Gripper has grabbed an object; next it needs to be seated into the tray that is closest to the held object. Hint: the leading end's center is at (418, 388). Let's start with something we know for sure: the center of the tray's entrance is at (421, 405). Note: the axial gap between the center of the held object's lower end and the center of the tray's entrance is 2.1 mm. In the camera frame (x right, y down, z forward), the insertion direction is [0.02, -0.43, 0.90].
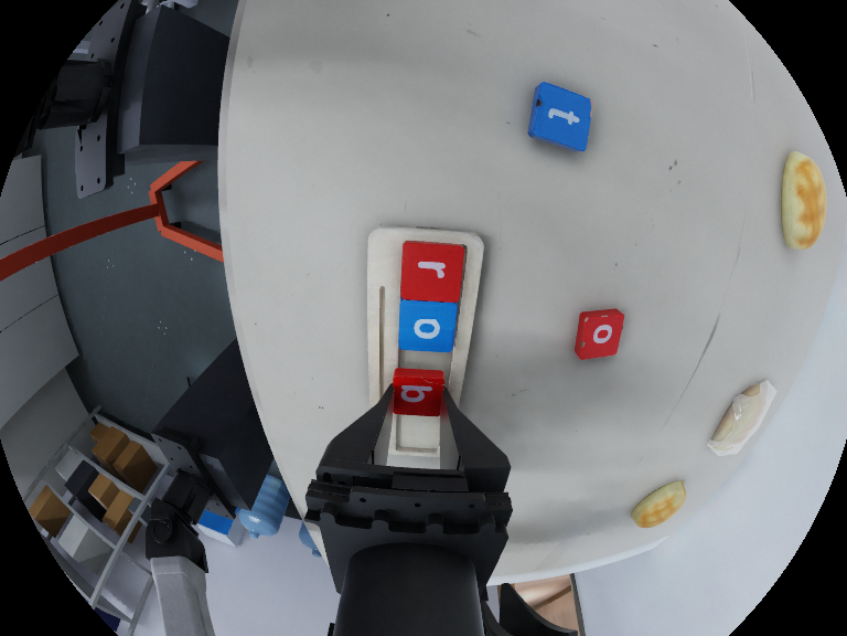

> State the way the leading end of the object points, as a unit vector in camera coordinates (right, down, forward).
[0.01, -0.43, 0.91]
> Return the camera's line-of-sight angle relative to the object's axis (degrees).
39
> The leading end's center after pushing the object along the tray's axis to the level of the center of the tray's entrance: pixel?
(418, 386)
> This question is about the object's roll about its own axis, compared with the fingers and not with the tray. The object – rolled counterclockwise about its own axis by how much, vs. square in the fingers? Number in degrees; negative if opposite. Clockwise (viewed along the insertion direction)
1
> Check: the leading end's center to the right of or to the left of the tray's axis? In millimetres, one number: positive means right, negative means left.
-2.5
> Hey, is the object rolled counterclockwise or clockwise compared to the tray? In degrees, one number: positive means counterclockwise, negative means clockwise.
1
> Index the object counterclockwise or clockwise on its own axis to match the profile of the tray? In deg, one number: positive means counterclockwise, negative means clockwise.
-1
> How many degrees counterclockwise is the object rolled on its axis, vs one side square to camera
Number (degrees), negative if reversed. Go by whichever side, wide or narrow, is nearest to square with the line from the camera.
-1
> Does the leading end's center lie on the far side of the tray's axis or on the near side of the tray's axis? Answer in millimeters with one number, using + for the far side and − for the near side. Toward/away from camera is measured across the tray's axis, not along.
-17.0
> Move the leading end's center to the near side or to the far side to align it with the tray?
far side
